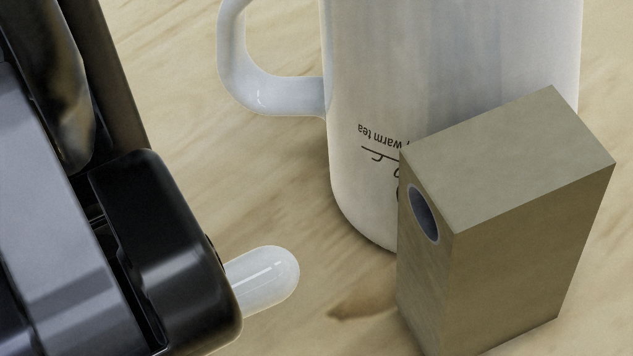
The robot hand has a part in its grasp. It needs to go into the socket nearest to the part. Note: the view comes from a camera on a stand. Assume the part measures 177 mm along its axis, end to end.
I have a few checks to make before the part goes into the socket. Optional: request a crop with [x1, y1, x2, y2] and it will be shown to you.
[190, 16, 530, 356]
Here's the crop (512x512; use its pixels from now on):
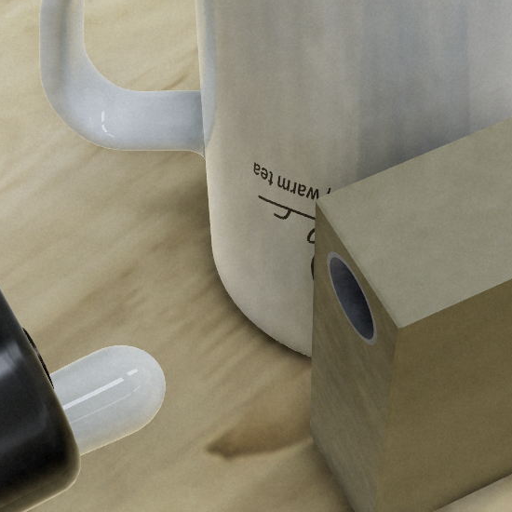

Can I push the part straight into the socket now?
Not yet. Tilt the part's rear end 4° to the far side, pivoting on its leading end. Shift the part 1.6 mm toward the bottom of the picture and 1.8 mm to the far side. Then push it straight in.
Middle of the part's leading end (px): (161, 369)
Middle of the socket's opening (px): (351, 298)
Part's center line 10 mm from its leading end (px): (101, 397)
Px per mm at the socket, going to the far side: 1.8
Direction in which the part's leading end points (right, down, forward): [0.89, -0.39, 0.26]
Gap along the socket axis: 32.4 mm
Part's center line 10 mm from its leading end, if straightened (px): (100, 396)
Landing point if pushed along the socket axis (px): (350, 287)
